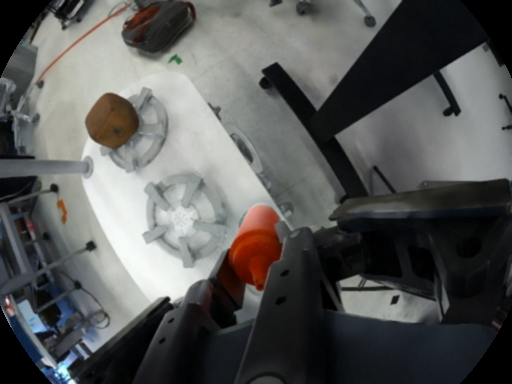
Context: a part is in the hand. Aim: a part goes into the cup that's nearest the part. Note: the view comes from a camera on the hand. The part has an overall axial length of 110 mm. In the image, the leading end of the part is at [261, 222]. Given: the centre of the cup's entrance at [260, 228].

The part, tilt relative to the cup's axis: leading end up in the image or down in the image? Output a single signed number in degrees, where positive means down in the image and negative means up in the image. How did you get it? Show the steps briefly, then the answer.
Leading end at [261, 222]
50 mm back along its center line: [260, 239]
If it were straight, that would be at [260, 237]
The difference has a component of 1.6 px down in the image
At about 1.32 px/mm, that's 1.6 / 1.32 = 1.2 mm
Its rear end leans asin(1.2 / 50) = 1° that way, so its leading end points up in the image
=> -1
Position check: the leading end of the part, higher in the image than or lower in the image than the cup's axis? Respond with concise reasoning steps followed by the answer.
Leading end at [261, 222], cup at [260, 228]
Gap along the axis ≈ 15.7 mm
Pushed straight in, it lands at [261, 218]
Its miss has a component of 10.1 px up in the image
Scale that way ≈ 0.92 px/mm
Offset = 10.1 / 0.92 = 11.0 mm
=> Higher
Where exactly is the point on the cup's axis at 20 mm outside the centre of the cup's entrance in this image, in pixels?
[260, 234]
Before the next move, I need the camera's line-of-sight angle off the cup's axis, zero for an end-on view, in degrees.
15°
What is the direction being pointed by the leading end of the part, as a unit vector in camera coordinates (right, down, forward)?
[0.04, -0.09, 1.00]
